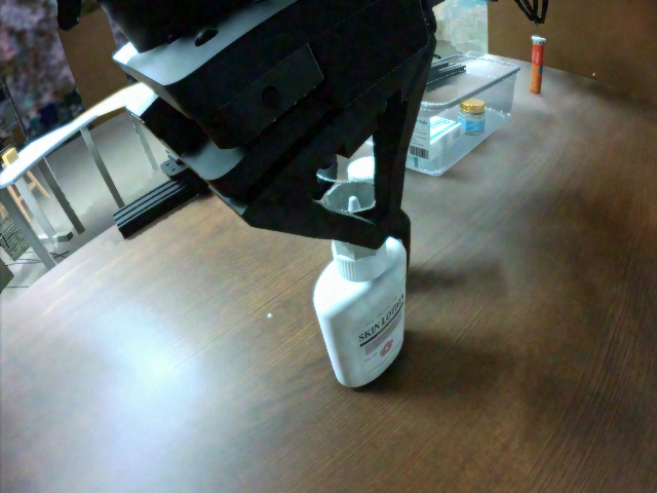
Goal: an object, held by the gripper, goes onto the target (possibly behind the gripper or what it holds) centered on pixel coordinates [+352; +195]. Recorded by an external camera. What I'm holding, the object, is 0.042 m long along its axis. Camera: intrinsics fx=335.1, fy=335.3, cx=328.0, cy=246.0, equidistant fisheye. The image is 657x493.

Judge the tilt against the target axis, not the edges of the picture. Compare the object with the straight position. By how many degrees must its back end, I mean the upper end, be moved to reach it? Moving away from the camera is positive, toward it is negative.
+5°
